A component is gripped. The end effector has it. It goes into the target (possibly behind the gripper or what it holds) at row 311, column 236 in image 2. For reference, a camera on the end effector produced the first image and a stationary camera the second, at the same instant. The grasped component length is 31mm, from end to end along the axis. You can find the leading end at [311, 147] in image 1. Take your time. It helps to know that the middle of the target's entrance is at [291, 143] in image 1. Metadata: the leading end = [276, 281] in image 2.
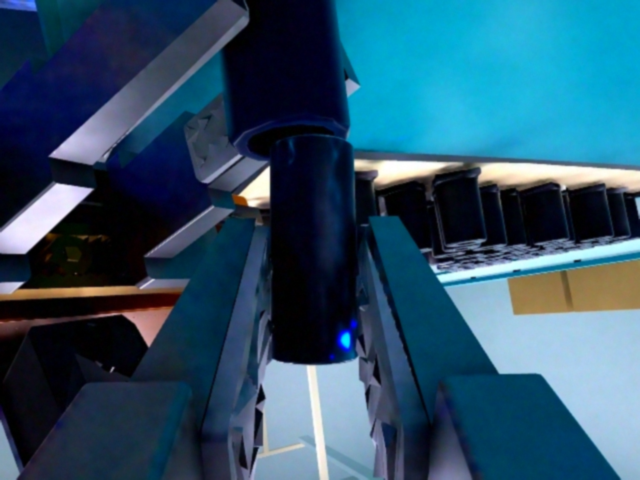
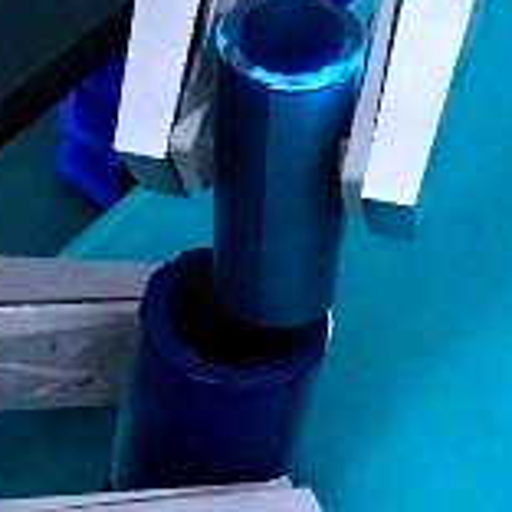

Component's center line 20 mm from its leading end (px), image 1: [313, 281]
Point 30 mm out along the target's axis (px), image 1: [314, 336]
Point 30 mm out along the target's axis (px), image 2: [283, 78]
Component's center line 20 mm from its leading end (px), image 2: [285, 132]
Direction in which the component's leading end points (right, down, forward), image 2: [0.02, 0.58, 0.81]
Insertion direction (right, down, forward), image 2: [-0.10, 0.59, 0.80]
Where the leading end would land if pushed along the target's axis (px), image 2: [273, 295]
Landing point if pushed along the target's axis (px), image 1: [310, 133]
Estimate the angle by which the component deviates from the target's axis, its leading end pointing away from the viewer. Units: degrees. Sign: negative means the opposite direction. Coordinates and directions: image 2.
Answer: 2
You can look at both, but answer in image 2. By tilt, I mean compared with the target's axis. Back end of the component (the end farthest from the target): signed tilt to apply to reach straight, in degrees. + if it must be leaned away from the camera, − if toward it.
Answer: 2°
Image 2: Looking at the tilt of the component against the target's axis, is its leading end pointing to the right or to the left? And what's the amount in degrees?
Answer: Right, 6°
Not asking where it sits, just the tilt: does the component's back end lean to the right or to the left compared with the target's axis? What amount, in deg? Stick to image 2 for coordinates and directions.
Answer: Left, 6°
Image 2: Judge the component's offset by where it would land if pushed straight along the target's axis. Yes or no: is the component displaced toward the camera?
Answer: No
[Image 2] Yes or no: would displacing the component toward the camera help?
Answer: Yes
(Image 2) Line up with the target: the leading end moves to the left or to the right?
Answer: Left
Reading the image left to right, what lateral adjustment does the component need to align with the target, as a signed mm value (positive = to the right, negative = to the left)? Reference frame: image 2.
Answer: -3 mm
